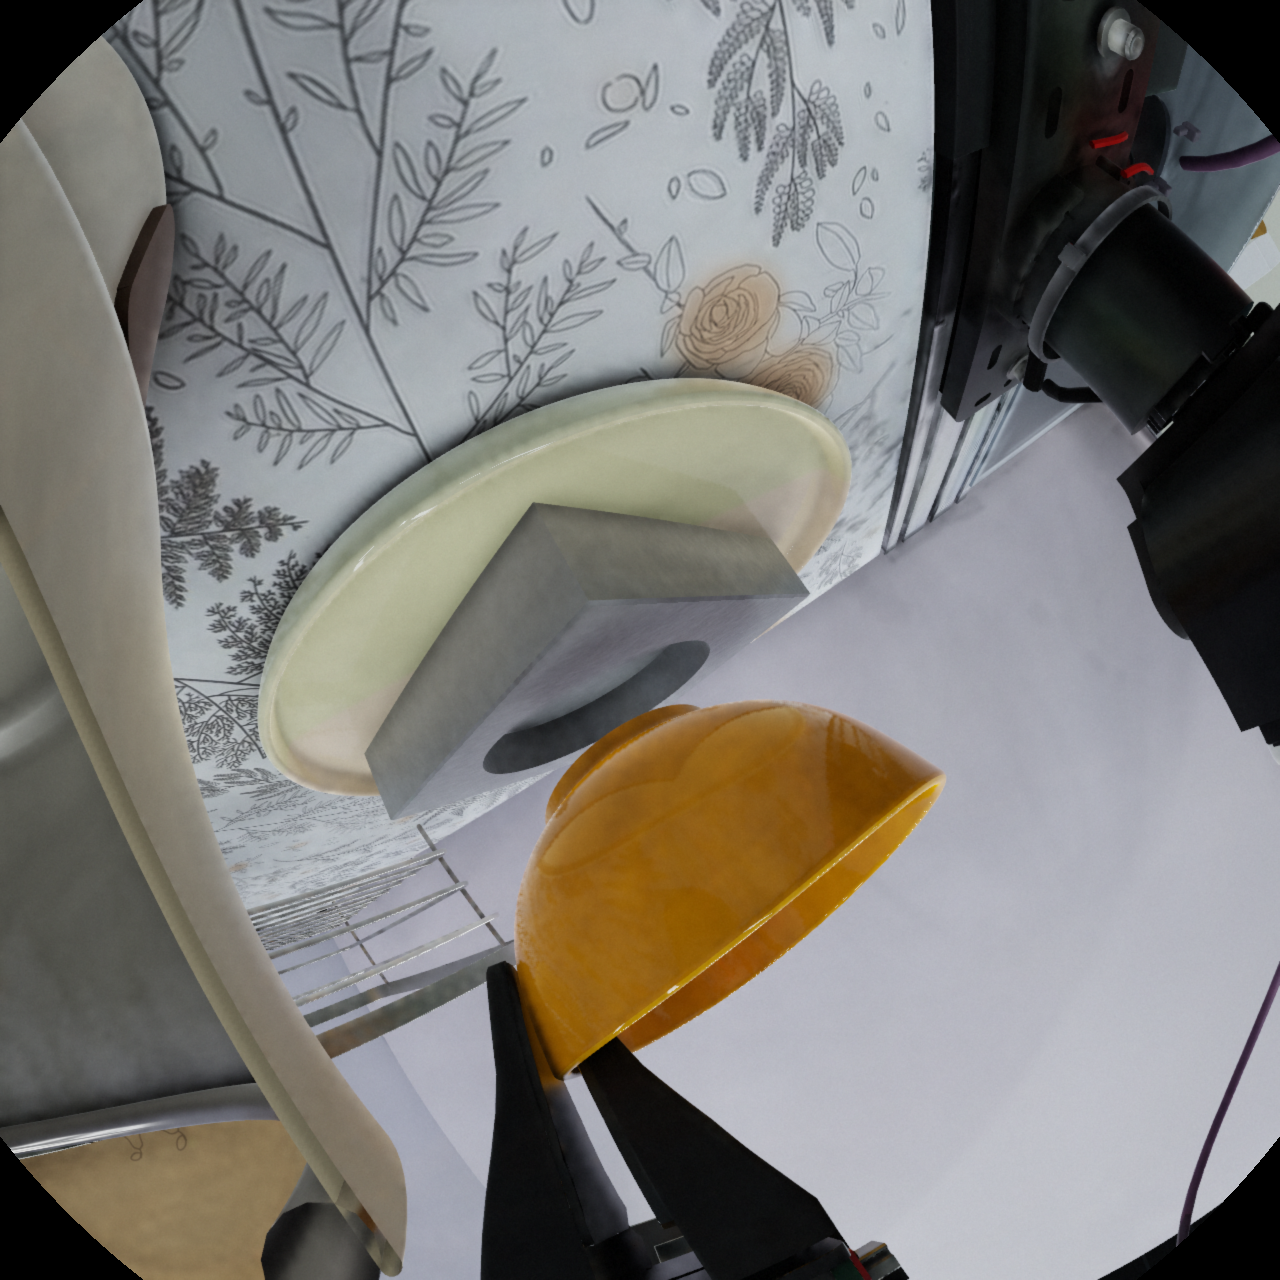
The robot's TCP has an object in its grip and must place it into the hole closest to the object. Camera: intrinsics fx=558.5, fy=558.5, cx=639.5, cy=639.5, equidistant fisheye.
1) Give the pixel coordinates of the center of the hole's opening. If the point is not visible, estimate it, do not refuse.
[600, 713]
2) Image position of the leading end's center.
[632, 778]
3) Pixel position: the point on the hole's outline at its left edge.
[489, 772]
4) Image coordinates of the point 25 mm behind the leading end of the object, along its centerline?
[687, 848]
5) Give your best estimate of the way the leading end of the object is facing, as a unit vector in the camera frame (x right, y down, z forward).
[-0.55, -0.58, 0.60]
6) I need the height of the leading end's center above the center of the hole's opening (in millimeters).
27
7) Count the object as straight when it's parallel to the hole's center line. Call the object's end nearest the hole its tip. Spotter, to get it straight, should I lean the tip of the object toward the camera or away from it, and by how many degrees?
Toward the camera, 21°
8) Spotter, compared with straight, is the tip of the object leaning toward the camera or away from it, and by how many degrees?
Away from the camera, 21°
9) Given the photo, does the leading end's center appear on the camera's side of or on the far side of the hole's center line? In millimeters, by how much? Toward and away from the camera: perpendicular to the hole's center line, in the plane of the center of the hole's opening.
30 mm to the camera's side
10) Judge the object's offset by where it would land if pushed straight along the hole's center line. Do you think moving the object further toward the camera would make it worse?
Yes
